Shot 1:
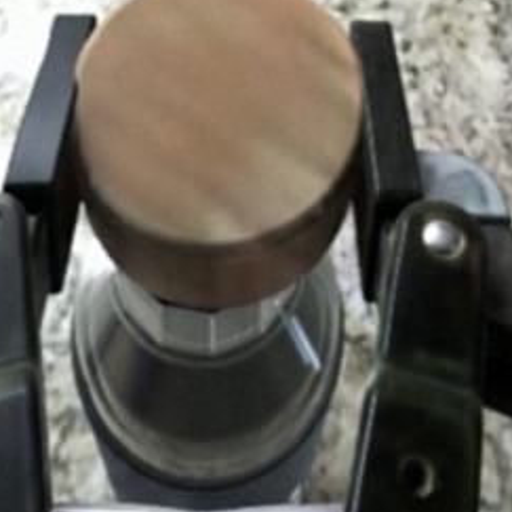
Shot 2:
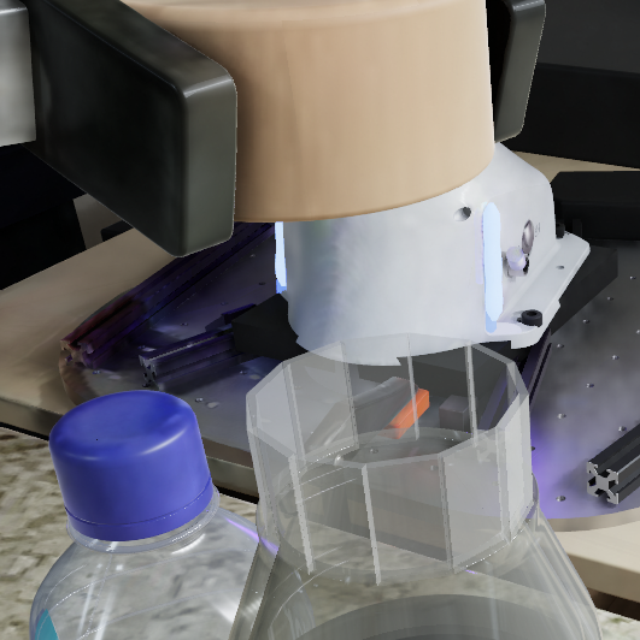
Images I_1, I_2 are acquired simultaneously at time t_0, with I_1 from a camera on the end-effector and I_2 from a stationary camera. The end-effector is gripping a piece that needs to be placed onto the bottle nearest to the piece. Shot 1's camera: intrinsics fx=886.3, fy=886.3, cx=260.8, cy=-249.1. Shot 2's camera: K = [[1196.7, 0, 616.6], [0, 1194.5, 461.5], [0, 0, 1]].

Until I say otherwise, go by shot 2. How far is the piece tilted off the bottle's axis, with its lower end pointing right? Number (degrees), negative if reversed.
0.3

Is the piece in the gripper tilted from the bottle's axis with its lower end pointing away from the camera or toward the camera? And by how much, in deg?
0.6 deg toward

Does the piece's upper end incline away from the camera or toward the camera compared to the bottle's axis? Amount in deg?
0.6 deg away

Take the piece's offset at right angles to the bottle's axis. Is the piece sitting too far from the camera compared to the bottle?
Yes

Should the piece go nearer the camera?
Yes
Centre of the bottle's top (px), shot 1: [205, 207]
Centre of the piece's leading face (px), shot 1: [218, 156]
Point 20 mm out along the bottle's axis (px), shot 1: [204, 162]
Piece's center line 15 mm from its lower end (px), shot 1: [218, 114]
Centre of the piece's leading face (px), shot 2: [316, 161]
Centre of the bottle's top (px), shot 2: [387, 393]
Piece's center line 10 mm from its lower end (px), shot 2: [304, 84]
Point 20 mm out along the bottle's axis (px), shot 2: [372, 264]
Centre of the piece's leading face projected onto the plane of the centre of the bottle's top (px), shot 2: [347, 389]
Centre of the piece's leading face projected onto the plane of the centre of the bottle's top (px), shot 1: [218, 236]

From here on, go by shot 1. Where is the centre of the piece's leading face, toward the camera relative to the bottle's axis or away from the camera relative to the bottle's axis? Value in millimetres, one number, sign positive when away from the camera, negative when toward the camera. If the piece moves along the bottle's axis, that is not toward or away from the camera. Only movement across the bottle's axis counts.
-5.6
